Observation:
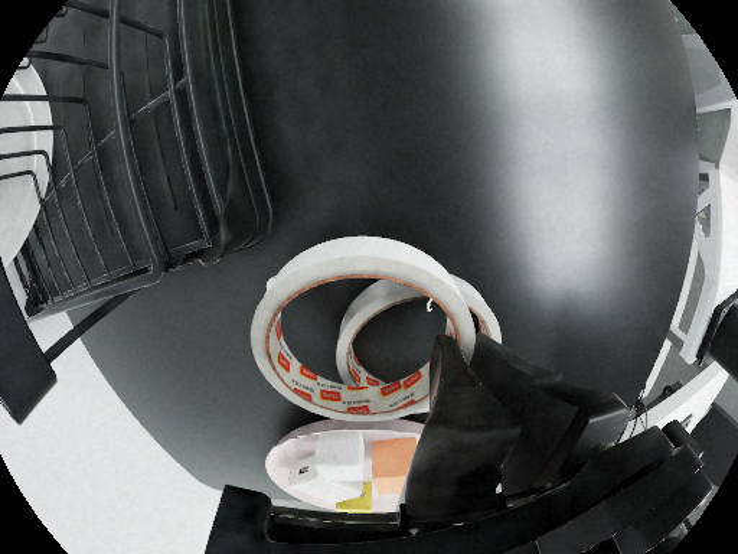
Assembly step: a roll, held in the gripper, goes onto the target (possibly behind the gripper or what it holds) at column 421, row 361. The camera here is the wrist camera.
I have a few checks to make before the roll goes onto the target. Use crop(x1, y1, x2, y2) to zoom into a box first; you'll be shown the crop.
crop(120, 50, 570, 500)
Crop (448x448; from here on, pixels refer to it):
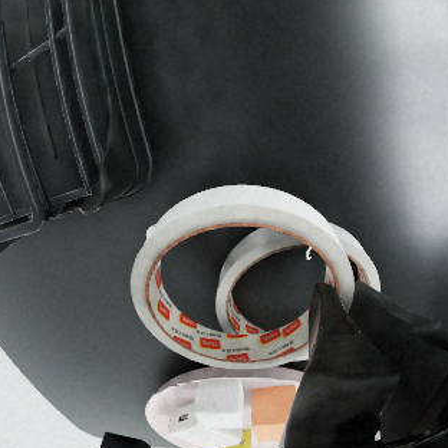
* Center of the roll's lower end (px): (242, 281)
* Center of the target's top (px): (300, 309)
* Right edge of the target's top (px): (380, 297)
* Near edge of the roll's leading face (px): (225, 185)
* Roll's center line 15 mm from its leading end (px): (242, 304)
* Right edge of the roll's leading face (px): (342, 269)
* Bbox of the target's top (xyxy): [215, 233, 378, 361]
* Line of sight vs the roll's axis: 40°
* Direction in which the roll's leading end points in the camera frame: [-0.01, -0.47, 0.88]
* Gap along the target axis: 9 mm
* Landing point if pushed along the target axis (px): (243, 270)
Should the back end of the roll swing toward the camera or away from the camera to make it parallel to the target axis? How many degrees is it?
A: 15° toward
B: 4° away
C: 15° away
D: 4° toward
D
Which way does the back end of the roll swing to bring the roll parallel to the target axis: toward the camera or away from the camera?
Toward
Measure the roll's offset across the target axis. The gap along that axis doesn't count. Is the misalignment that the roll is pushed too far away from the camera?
No
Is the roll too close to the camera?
Yes.
